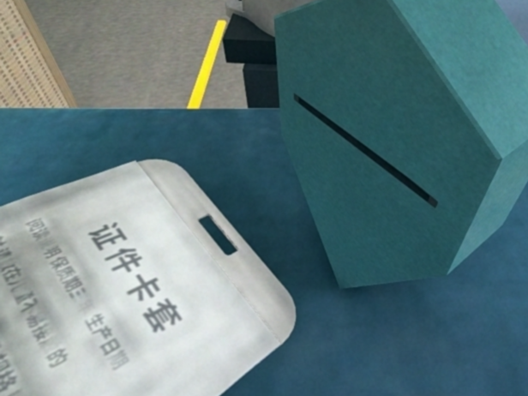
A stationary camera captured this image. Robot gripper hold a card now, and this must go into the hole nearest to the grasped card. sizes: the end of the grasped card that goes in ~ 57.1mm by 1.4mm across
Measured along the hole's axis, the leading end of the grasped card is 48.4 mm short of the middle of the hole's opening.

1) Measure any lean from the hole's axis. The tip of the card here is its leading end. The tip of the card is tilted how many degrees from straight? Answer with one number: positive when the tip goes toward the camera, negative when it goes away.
-12.2°
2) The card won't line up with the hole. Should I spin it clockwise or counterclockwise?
Spin it 9.3° counterclockwise.
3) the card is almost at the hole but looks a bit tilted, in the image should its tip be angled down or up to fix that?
its tip should be angled up.
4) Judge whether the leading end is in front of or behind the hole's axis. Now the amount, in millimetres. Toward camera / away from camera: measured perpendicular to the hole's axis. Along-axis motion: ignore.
in front, 9.6 mm
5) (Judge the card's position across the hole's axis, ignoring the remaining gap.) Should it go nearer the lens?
No
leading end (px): (232, 226)
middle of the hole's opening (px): (356, 142)
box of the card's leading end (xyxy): [177, 161, 298, 303]
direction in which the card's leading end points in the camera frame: [0.68, -0.36, 0.64]
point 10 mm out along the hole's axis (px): (332, 156)
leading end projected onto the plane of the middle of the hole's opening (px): (376, 142)
